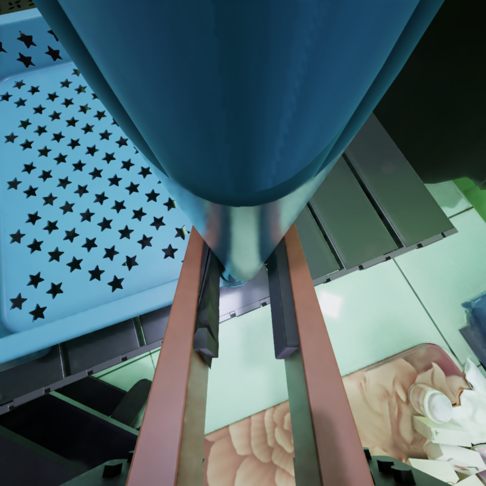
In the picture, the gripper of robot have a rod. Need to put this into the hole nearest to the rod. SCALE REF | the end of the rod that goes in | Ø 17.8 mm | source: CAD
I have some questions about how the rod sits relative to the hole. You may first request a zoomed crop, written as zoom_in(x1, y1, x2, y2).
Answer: zoom_in(180, 200, 280, 300)
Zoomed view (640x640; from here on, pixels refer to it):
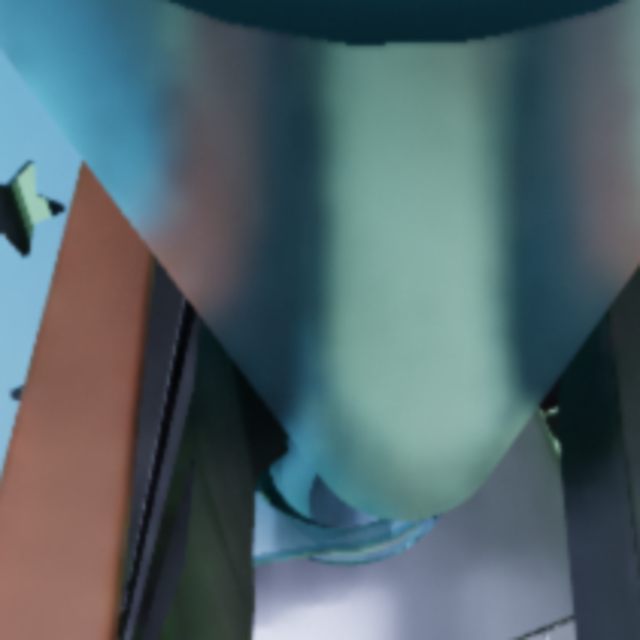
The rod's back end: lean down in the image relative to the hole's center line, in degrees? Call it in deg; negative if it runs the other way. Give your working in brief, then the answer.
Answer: Bottom at (404, 420)
50 mm back along its center line: (402, 277)
If it were straight, that would be at (406, 260)
The difference has a component of 17.1 px down in the image
At about 18.39 px/mm, that's 17.1 / 18.39 = 0.9 mm
Its back end leans asin(0.9 / 50) = 1° that way, so its bottom points up in the image
So: 1
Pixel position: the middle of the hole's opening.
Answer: (339, 416)
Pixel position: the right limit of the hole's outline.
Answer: (448, 416)
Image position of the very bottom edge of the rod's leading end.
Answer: (404, 522)
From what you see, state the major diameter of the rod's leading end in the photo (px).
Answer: 201 px
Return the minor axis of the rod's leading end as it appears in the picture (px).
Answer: 197 px
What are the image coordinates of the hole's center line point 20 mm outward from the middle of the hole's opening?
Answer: (328, 371)
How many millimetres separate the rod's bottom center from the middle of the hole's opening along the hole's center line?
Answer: Hard to tell when looking along the axis: probably 0 to 8 mm. A look from the side would settle it.
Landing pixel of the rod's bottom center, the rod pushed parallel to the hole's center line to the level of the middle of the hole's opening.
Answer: (404, 424)
